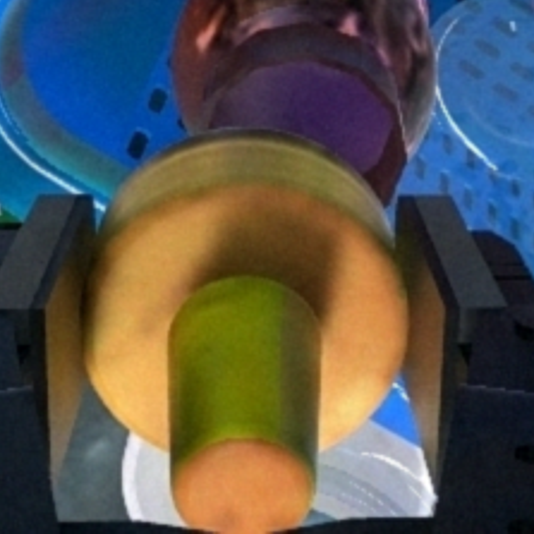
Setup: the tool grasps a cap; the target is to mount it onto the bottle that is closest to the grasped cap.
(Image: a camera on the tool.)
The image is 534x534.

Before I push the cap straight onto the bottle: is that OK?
No. Tilt the cap's tail end 3° left, pivoting on its leading end. Shift the cap 6.9 mm right. Then slide it straight on.
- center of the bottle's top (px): (299, 152)
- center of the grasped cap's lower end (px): (245, 260)
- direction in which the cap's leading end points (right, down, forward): [-0.05, -0.34, 0.94]

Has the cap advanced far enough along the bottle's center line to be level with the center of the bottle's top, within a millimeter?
no
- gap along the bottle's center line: 34.9 mm
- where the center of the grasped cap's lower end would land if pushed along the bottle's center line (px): (258, 152)
